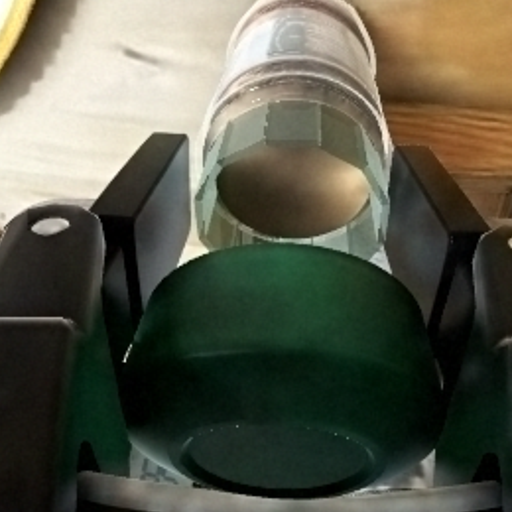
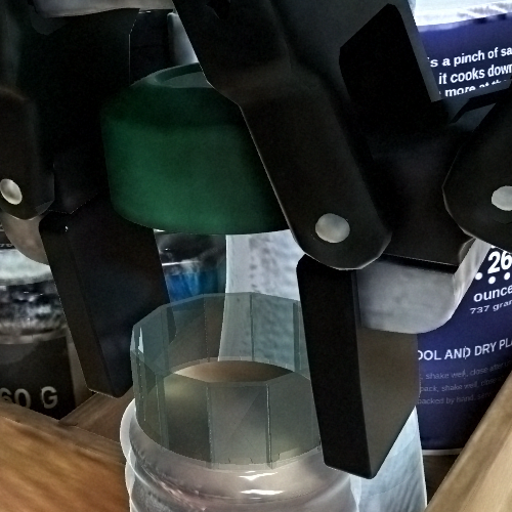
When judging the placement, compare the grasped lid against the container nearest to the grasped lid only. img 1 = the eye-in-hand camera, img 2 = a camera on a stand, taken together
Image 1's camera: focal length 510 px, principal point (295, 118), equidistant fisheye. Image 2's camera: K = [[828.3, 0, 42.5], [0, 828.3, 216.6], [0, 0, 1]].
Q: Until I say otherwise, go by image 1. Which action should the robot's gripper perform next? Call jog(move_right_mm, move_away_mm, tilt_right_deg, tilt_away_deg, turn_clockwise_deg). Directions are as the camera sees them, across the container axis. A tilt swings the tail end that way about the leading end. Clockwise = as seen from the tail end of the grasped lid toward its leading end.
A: jog(0.3, -2.6, 0, 0, 0)
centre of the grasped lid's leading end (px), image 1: (283, 343)
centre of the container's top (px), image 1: (291, 223)
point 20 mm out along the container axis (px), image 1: (287, 309)
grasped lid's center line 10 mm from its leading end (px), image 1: (280, 403)
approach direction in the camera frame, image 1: [0.02, -0.46, 0.89]
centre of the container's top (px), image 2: (231, 334)
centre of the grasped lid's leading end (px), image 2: (234, 192)
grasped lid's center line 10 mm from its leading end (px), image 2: (231, 132)
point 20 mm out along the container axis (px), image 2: (225, 222)
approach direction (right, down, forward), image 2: [0.12, 0.94, 0.31]
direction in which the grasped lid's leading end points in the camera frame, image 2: [0.12, 0.94, 0.31]
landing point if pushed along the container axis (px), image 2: (241, 328)
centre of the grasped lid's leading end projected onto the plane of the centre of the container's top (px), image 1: (289, 234)
